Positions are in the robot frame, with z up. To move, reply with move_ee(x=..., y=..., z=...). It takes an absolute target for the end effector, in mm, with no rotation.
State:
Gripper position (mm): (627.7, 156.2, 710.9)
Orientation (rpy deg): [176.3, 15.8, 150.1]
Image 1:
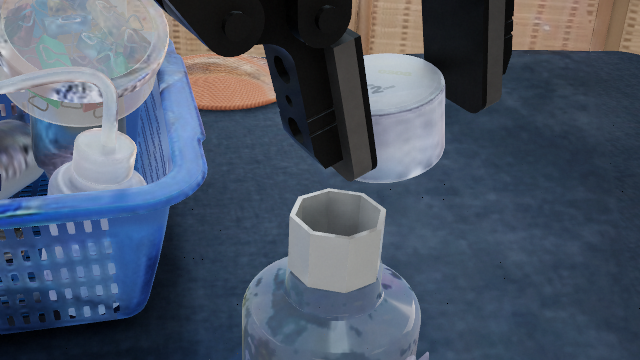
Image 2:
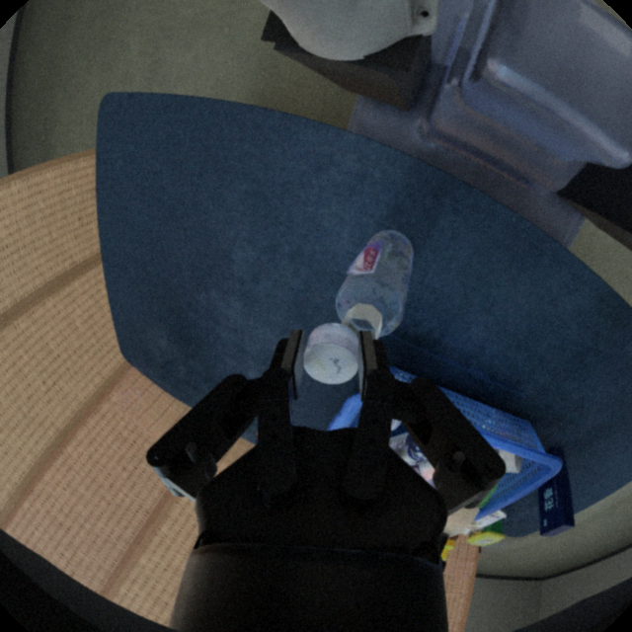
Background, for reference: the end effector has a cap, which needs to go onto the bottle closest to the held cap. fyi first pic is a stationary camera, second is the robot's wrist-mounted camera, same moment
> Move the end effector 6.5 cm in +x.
move_ee(x=692.7, y=156.2, z=710.9)

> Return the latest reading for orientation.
[176.3, 15.8, 150.1]
